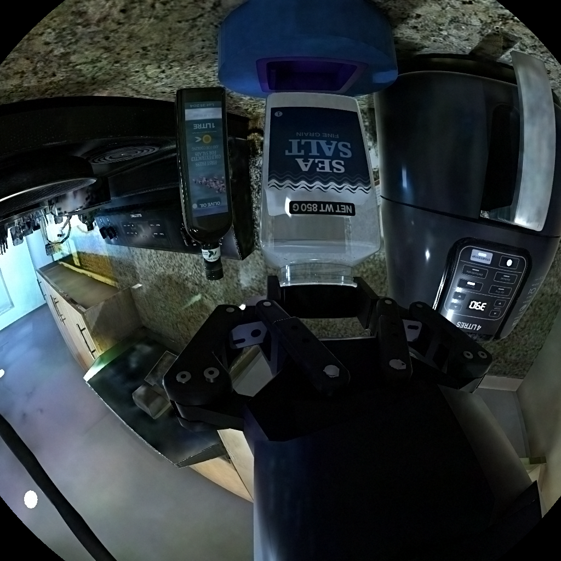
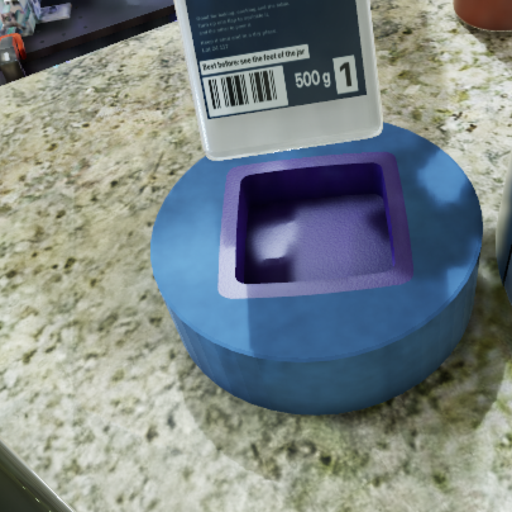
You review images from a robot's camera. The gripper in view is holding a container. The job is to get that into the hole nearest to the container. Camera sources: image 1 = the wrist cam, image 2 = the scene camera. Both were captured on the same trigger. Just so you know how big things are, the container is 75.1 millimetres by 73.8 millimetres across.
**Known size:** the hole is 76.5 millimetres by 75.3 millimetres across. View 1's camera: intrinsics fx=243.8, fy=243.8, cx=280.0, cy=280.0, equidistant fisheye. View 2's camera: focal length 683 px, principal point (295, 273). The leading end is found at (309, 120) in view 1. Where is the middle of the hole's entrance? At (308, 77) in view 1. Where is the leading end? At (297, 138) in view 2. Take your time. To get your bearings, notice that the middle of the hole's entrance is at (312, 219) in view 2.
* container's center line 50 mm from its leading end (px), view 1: (312, 164)
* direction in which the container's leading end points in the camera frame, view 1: [0.01, -0.99, 0.12]
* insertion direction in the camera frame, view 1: [-0.04, -0.91, -0.42]
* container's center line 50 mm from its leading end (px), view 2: (279, 19)
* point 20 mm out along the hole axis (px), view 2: (308, 189)
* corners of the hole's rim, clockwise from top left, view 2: (239, 173), (382, 159), (398, 273), (233, 287)
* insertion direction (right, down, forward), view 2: [0.12, 0.63, 0.77]
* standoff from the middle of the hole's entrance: 47 mm
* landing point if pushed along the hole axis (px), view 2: (308, 212)
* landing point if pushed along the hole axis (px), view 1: (307, 75)
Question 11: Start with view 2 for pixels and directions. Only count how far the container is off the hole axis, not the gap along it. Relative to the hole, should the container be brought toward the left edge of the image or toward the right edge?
It should be brought toward the right edge.
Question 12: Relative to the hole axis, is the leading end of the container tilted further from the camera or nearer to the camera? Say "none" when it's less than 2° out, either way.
nearer
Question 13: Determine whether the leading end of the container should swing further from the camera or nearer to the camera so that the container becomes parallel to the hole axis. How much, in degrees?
further, 32°
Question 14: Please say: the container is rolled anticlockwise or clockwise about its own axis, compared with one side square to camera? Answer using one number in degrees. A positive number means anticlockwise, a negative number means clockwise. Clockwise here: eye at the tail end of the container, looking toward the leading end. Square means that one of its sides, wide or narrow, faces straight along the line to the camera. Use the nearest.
-4
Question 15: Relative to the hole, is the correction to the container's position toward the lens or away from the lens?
Toward the lens
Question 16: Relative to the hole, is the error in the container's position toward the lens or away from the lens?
Away from the lens
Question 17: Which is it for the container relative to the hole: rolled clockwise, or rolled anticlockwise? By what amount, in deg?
anticlockwise, 1°
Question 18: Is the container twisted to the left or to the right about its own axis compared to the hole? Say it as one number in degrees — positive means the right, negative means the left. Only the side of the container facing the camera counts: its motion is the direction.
1
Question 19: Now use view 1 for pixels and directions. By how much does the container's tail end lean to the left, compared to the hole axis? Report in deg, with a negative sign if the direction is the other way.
-1
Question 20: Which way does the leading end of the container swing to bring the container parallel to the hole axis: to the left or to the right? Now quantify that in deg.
right, 1°
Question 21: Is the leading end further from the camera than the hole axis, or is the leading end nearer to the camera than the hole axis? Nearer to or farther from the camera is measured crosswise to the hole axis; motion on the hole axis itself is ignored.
nearer
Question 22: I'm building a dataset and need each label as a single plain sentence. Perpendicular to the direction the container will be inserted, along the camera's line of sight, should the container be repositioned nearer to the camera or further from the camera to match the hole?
It should be repositioned further from the camera.
